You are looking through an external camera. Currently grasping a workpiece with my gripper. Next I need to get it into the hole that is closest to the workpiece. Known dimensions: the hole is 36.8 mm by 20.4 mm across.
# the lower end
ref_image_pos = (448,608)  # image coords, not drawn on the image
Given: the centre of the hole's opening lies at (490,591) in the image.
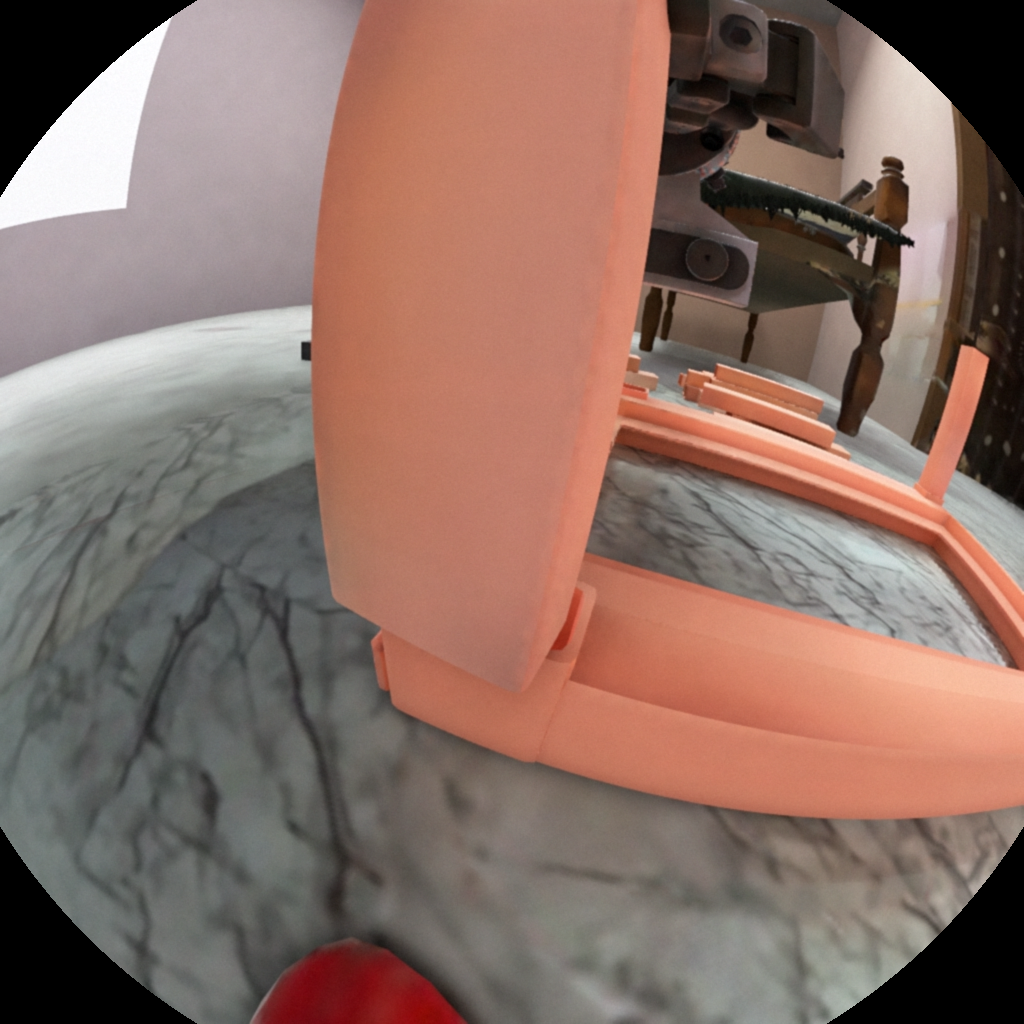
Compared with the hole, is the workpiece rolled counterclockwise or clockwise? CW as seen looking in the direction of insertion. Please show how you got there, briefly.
Across its lower end, its midline runs from (366,568) to (548,651)
Matched to the hole, that would run from (360,573) to (552,644)
So it's rolled about 5° clockwise
Final answer: Clockwise

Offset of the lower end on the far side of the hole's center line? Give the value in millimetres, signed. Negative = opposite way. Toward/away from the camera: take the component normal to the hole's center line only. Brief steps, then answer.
Lower end at (448,608), hole at (490,591)
Gap along the axis ≈ 6.7 mm
Pushed straight in, it lands at (447,635)
Its miss has a component of 47.2 px toward the camera
Scale that way ≈ 3.67 px/mm
Offset = 47.2 / 3.67 = 12.9 mm
Final answer: -12.9

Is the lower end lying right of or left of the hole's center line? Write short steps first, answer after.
Lower end at (448,608), hole at (490,591)
Gap along the axis ≈ 6.7 mm
Pushed straight in, it lands at (447,635)
Its miss has a component of 39.6 px left
Scale that way ≈ 5.34 px/mm
Offset = 39.6 / 5.34 = 7.4 mm
Final answer: Left

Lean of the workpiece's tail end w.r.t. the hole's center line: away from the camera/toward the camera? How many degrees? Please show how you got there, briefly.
If it were straight, the workpiece would be seen about 46° from end-on
It's seen about 47° from end-on
Its tail end leans 47 - 46 = 1° away from the camera, so its lower end points toward the camera
Final answer: Away, 1°

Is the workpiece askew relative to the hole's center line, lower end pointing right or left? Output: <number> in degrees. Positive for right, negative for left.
0

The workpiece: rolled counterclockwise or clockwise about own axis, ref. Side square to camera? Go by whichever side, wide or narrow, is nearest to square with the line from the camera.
Clockwise

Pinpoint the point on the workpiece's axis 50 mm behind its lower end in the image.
(474,274)

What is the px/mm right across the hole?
5.0

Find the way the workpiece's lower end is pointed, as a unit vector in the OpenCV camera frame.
[-0.12, 0.87, 0.48]

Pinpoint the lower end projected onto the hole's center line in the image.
(493,565)

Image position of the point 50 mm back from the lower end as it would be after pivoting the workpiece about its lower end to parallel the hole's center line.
(471,273)
